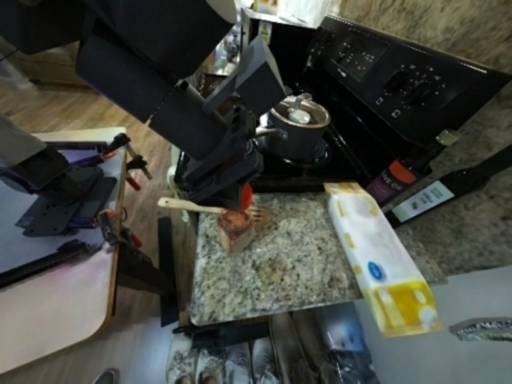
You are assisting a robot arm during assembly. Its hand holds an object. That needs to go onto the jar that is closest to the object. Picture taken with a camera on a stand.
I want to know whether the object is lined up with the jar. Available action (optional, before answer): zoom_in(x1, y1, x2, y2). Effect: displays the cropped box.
zoom_in(190, 140, 290, 240)
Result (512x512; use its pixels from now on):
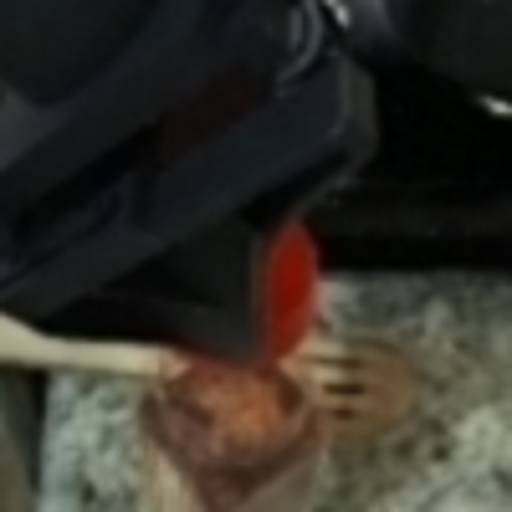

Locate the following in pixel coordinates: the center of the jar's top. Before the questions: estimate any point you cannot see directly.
[237, 362]

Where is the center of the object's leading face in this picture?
[236, 301]

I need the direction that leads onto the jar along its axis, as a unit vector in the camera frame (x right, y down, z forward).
[-0.13, 0.61, 0.79]

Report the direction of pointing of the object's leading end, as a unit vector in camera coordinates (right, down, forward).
[0.02, 0.60, 0.80]

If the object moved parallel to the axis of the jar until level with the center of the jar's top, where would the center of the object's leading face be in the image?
[235, 309]

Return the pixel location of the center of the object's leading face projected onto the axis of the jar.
[237, 354]

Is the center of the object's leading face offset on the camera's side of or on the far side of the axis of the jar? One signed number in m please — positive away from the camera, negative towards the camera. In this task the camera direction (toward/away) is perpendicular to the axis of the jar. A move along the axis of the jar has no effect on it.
0.0208

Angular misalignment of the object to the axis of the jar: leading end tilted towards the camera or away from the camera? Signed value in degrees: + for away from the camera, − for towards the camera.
1
